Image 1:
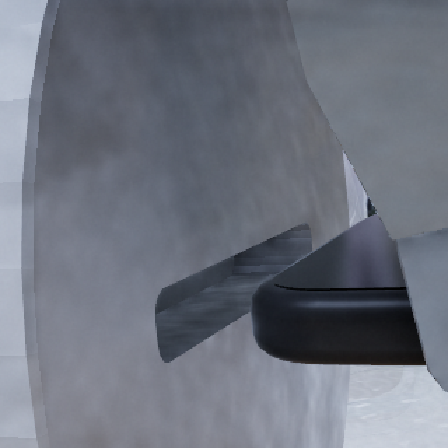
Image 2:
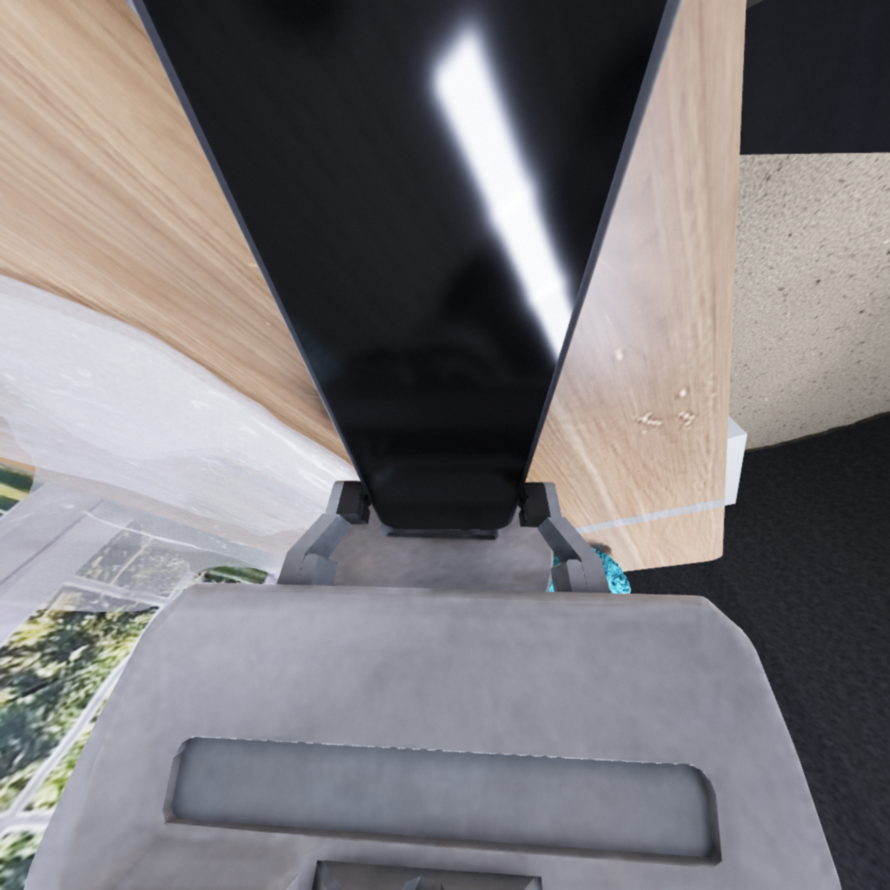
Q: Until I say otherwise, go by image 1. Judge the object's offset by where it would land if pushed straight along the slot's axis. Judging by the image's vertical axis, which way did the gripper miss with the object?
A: Up
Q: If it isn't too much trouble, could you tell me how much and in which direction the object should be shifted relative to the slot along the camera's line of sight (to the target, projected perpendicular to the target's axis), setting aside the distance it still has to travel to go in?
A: 6.0 mm away from the camera
